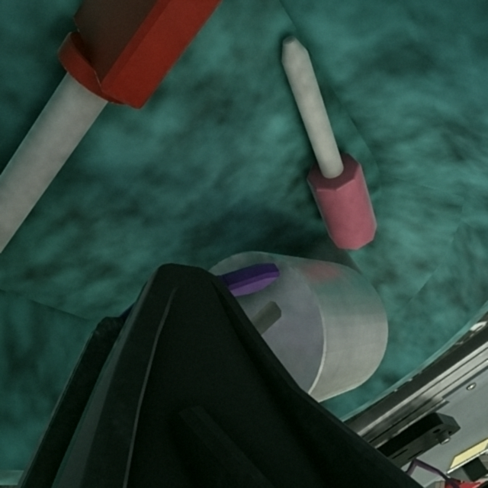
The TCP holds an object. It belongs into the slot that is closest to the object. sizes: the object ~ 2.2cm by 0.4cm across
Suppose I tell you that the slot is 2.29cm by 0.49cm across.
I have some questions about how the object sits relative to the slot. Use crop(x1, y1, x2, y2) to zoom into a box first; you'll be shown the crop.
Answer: crop(150, 160, 380, 390)
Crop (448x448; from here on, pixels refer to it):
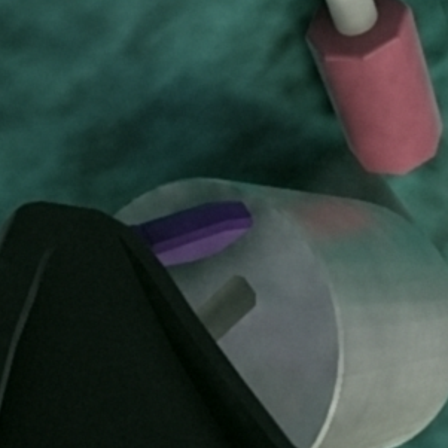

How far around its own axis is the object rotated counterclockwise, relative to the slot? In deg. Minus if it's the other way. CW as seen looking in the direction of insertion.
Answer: -8

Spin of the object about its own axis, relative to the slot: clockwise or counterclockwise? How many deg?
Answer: 8 deg clockwise

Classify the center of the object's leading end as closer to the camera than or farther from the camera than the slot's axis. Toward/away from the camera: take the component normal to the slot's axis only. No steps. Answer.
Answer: closer

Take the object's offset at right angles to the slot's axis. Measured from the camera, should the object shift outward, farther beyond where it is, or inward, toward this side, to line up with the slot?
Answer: Outward

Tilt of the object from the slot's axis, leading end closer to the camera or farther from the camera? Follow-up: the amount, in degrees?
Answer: 1 deg closer

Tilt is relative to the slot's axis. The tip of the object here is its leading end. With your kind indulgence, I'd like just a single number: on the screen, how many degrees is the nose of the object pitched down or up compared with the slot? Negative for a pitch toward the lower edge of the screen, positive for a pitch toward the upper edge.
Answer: +6°

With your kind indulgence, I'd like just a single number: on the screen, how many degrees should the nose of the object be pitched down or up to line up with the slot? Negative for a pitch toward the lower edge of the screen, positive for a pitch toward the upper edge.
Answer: -6°

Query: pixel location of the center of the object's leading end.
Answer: [189, 256]

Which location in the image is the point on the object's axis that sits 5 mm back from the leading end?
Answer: [167, 260]

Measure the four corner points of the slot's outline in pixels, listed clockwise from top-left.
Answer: [126, 378], [239, 270], [261, 300], [144, 408]

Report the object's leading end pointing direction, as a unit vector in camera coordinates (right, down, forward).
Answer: [0.55, -0.01, 0.83]

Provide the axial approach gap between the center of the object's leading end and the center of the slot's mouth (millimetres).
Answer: 3.4

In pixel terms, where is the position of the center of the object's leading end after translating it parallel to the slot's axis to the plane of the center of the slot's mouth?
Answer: [203, 257]

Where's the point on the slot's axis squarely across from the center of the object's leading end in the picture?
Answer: [176, 342]

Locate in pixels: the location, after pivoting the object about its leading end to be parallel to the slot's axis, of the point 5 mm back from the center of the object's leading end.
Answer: [167, 256]
